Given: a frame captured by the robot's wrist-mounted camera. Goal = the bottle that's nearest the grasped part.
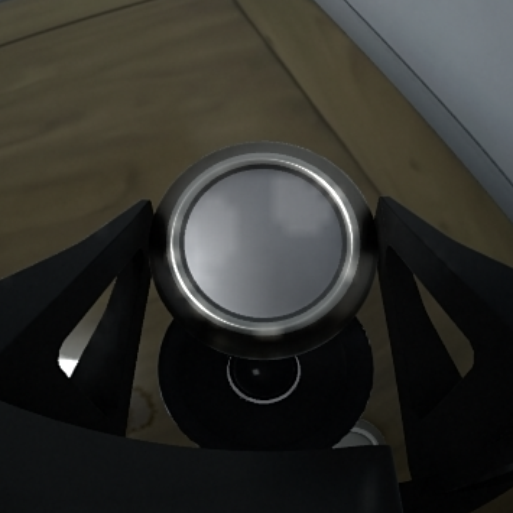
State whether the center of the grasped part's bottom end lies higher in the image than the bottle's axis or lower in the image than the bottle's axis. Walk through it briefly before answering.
Leading end at (263, 249), bottle at (267, 369)
Gap along the axis ≈ 6.2 mm
Pushed straight on, it lands at (261, 255)
Its miss has a component of 115.2 px toward the top of the picture
Scale that way ≈ 3.32 px/mm
Offset = 115.2 / 3.32 = 34.7 mm
=> Higher

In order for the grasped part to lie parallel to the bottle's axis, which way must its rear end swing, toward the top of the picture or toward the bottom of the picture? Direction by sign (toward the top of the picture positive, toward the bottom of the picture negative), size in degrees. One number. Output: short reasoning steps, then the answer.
Leading end at (263, 249)
10 mm back along its center line: (263, 241)
If it were straight, that would be at (265, 237)
The difference has a component of 3.9 px toward the bottom of the picture
At about 3.53 px/mm, that's 3.9 / 3.53 = 1.1 mm
Its rear end leans asin(1.1 / 10) = 6° that way, so its leading end points toward the top of the picture
=> 6
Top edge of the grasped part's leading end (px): (264, 149)
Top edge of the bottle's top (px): (268, 270)
